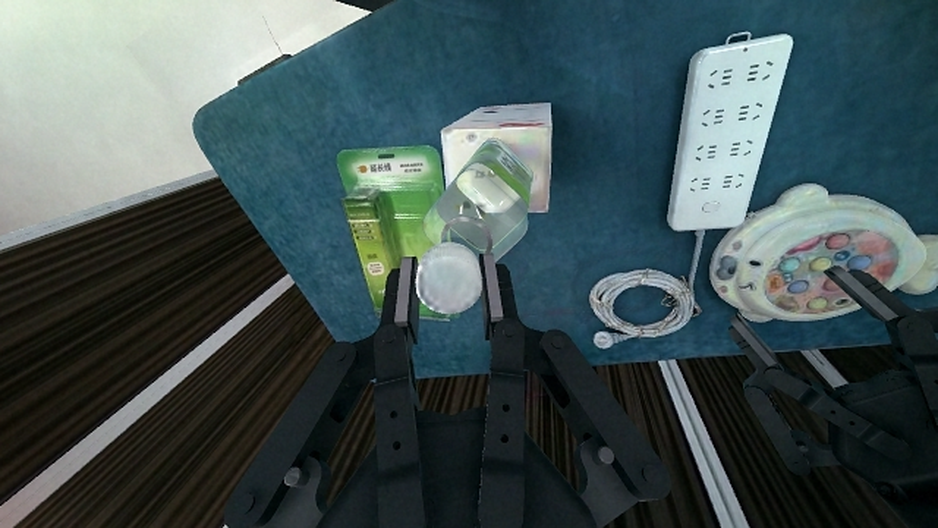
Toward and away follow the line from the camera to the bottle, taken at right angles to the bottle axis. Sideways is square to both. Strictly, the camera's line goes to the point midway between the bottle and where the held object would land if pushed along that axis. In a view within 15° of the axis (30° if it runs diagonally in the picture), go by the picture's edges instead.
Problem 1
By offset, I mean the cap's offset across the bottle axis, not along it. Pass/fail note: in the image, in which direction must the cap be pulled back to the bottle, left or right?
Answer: Right

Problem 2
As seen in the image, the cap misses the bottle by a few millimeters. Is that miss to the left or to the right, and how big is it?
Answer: To the left, 2 mm

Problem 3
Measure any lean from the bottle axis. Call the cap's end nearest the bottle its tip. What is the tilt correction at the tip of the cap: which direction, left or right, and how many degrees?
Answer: Right, 11.2°

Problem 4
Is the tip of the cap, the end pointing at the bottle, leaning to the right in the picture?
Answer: No

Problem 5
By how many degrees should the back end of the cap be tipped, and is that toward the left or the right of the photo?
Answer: 11.2°, toward the left.

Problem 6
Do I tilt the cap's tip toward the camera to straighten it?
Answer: Yes.
